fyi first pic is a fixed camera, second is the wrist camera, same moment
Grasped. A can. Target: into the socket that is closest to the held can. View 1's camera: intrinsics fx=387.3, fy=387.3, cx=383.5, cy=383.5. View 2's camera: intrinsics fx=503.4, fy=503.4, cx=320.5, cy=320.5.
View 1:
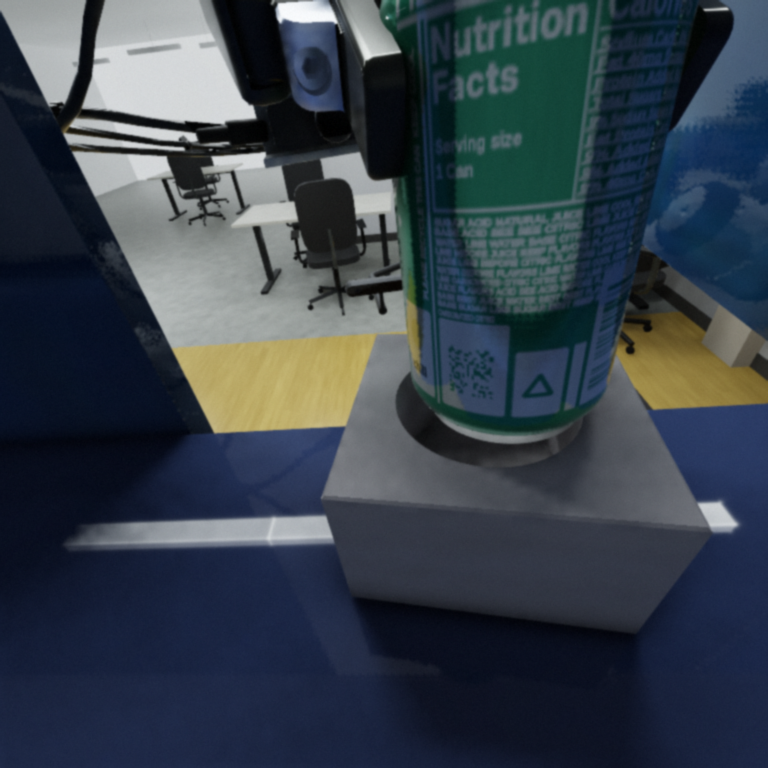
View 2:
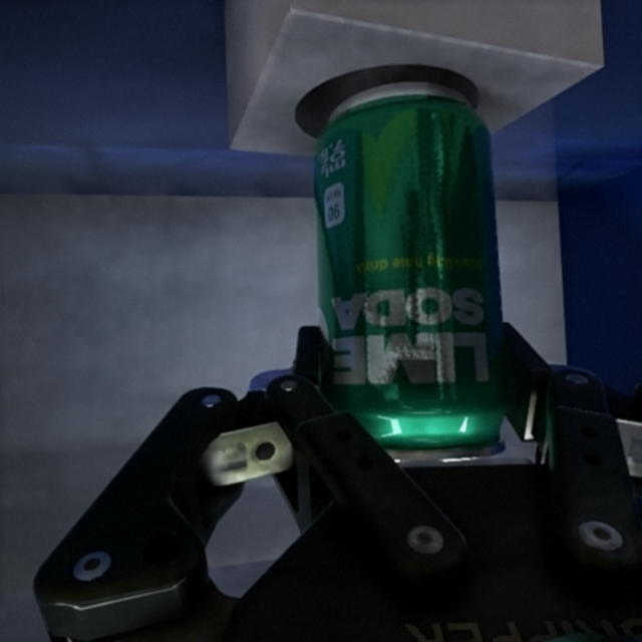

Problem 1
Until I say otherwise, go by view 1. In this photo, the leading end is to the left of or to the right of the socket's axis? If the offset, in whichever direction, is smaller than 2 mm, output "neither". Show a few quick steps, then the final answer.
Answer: Leading end at [501, 395], socket at [484, 397]
Gap along the axis ≈ 1.9 mm
Pushed straight in, it lands at [501, 399]
Its miss has a component of 17.0 px right
Scale that way ≈ 3.16 px/mm
Offset = 17.0 / 3.16 = 5.4 mm
Final answer: Right

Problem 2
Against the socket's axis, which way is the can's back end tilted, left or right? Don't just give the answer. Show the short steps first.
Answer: Leading end at [501, 395]
50 mm back along its center line: [510, 234]
If it were straight, that would be at [520, 238]
The difference has a component of 10.0 px left
At about 4.21 px/mm, that's 10.0 / 4.21 = 2.4 mm
Its back end leans asin(2.4 / 50) = 3° that way, so its leading end points right
Final answer: Left

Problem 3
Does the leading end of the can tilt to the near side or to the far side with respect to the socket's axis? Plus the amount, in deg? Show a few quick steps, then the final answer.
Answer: If it were straight, the can would be seen about 51° from end-on
It's seen about 55° from end-on
Its back end leans 55 - 51 = 4° to the far side, so its leading end points to the near side
Final answer: 4° to the near side

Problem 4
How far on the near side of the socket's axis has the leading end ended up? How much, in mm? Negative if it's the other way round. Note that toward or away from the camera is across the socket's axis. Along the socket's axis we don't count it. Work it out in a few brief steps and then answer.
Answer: View 1: leading end at [501, 395], socket at [484, 397]
View 2: leading end at [398, 121], socket at [385, 113]
Let g be the gap along the axis, d the offset away from view 1's camera, and s the offset to the right in view 1
s ≈ 5.4 mm
In view 1 it looks 1.1 mm out along the axis: 0.77 g + 0.64 d - 0.02 s = 1.1
In view 2 it looks 3.1 mm out along the axis: 0.92 g - 0.33 d + 0.23 s = 3.1
Solving: g = 1.9 mm, d = -0.4 mm
Final answer: 0.4
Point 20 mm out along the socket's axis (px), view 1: [488, 346]
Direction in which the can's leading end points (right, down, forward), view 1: [0.12, 0.83, 0.54]
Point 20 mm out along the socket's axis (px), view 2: [387, 173]
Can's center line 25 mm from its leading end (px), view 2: [401, 194]
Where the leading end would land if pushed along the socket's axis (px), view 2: [397, 116]

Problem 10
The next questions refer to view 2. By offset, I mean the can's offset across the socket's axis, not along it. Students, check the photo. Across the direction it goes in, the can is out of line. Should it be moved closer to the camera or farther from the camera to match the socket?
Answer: Closer

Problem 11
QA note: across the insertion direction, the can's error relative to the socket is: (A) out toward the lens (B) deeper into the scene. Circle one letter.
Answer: B
